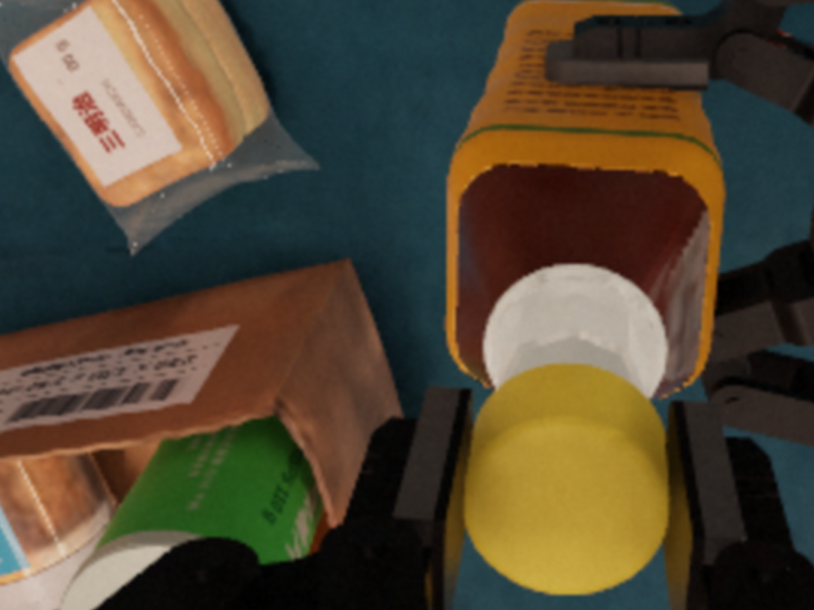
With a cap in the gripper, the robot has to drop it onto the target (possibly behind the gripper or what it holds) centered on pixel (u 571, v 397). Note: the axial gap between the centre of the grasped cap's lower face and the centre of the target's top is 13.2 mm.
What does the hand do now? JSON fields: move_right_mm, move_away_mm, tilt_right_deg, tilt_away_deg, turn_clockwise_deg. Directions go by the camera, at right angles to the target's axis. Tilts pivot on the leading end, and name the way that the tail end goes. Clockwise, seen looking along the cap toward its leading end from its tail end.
{"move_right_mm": -0.1, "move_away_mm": -2.0, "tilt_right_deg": 0, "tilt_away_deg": 0, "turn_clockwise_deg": 0}
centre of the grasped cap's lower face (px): (568, 449)
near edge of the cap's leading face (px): (574, 362)
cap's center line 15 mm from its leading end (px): (565, 503)
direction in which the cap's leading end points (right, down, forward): [0.07, -0.35, 0.93]
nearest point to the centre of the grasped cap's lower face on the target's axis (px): (568, 438)
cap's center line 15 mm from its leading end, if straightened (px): (565, 503)
